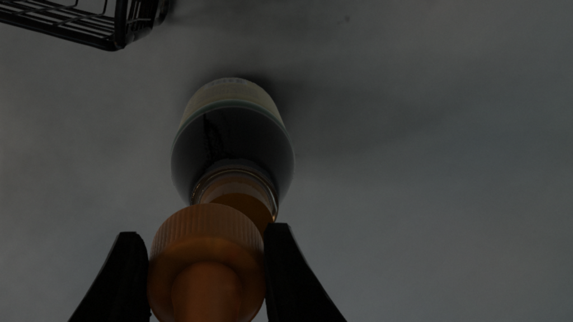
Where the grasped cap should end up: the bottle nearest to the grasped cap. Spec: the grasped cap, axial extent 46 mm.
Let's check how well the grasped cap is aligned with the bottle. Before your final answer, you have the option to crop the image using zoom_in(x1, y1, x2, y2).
zoom_in(140, 92, 370, 322)
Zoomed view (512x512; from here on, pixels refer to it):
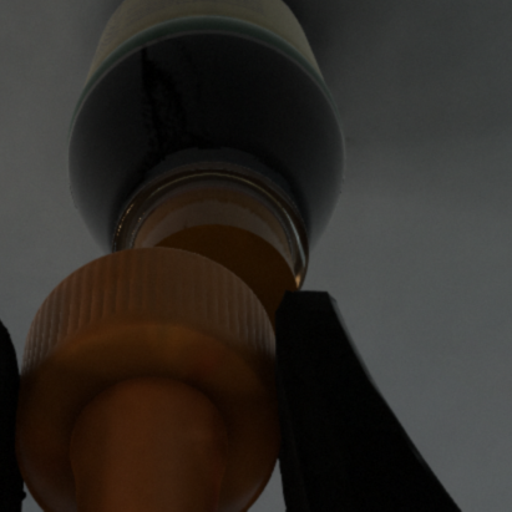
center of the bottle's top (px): (212, 304)
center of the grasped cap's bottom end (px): (152, 360)
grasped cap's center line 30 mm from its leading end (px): (148, 496)
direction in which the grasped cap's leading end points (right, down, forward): [-0.12, -0.30, 0.95]
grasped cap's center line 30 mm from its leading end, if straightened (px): (142, 495)
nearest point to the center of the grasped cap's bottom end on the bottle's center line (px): (215, 381)
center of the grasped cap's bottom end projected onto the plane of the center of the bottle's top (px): (157, 285)
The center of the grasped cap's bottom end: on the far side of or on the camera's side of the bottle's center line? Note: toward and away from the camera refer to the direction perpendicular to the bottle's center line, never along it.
camera's side
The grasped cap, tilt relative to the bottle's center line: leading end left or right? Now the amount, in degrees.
left, 1°
